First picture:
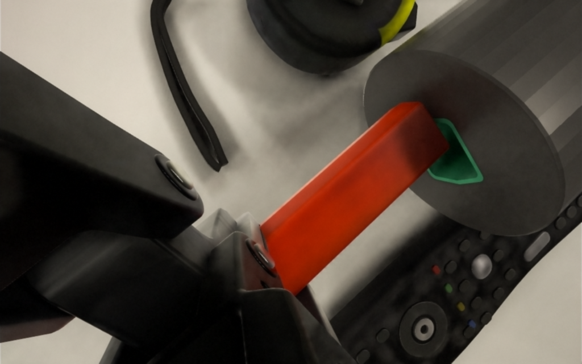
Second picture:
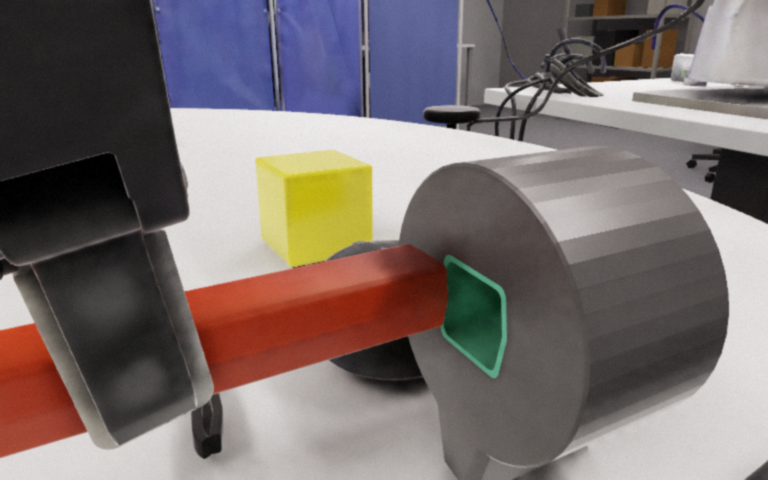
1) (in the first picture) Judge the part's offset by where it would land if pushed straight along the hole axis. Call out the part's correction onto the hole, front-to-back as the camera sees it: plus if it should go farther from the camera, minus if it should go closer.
+8.3 mm

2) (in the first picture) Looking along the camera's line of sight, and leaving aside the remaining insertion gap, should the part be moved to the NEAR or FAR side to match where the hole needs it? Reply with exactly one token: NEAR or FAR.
FAR

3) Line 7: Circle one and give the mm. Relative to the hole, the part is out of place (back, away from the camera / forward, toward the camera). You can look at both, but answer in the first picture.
Forward, toward the camera, 8.3 mm

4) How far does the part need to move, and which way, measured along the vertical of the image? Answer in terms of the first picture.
10.5 mm toward the bottom

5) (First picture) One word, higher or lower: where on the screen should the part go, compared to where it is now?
lower

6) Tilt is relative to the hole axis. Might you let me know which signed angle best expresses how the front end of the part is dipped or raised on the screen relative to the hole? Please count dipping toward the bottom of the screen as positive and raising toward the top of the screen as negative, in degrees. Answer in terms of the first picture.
-3°

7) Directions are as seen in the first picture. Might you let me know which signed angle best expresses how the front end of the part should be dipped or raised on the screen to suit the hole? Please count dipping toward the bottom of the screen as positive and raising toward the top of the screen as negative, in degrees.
+3°
